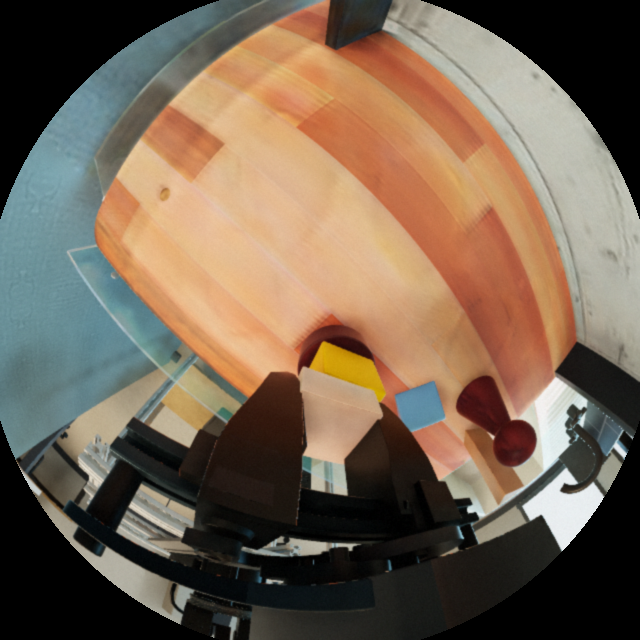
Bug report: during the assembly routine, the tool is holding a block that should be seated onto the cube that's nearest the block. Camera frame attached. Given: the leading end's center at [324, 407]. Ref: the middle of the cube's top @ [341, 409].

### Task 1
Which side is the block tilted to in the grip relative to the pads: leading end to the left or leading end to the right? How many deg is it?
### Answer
0.0°

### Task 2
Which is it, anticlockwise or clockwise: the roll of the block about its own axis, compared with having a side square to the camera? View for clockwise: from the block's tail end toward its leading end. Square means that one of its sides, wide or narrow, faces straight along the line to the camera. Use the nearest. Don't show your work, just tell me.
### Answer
Clockwise

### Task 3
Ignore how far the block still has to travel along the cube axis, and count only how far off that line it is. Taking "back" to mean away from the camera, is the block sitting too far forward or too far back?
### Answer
too far forward

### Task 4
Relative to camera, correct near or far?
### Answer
Far

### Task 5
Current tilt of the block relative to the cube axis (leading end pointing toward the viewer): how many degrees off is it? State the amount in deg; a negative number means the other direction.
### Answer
-0.9

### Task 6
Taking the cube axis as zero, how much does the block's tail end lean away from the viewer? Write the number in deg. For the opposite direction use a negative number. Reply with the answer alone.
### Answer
-0.9
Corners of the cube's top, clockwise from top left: [324, 370], [388, 393], [354, 438], [296, 421]
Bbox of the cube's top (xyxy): [296, 370, 388, 438]
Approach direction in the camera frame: [-0.01, -0.33, 0.94]
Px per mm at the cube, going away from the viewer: 1.8
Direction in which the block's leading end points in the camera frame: [-0.02, -0.31, 0.95]
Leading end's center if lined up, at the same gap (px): [342, 417]
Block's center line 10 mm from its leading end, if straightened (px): [324, 425]
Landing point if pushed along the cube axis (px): [323, 399]
